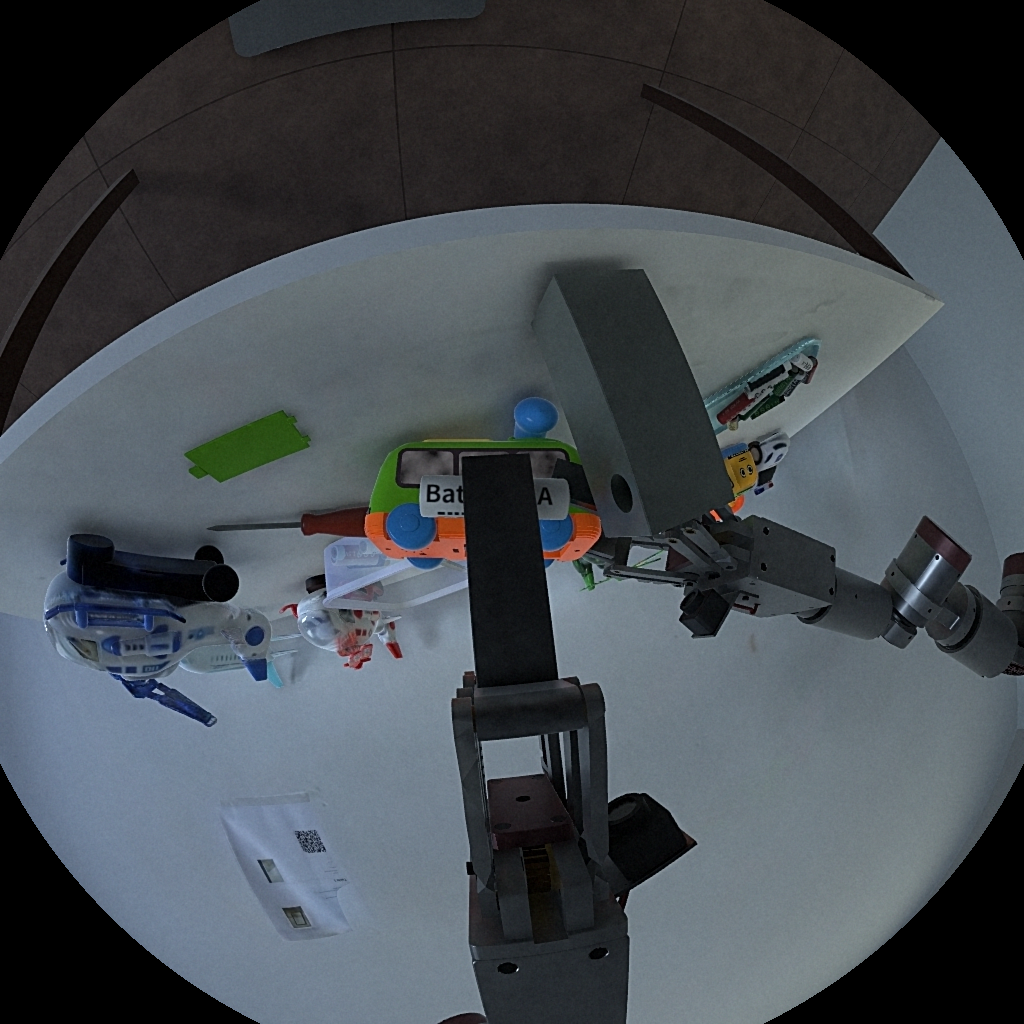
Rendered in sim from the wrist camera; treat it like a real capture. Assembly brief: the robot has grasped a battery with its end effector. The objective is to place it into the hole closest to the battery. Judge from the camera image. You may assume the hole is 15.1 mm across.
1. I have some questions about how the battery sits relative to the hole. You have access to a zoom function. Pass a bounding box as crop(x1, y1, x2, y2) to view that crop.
crop(420, 370, 690, 640)
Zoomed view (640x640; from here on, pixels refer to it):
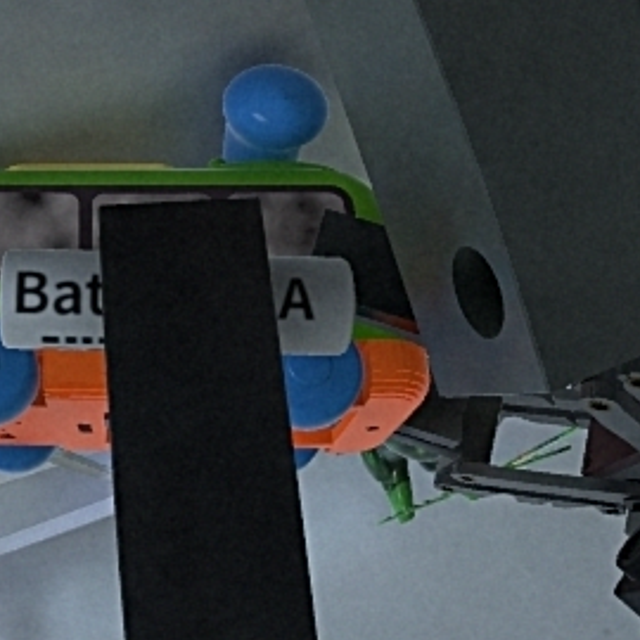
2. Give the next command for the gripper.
Tilt the battery's back end 19 degrees toward the bottom of the picture and 5 degrees to the near side, pivoting on its leading end. Shift the battery 4 mm toward the bottom of the picture and 3 mm to the far side. Then slide it straight in.
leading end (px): [352, 307]
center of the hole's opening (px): [477, 292]
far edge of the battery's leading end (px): [341, 312]
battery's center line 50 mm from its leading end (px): [4, 298]
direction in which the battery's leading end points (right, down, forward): [0.99, 0.02, 0.10]
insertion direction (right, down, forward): [0.93, -0.30, 0.20]
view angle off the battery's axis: 76 degrees
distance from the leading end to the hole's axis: 5 mm
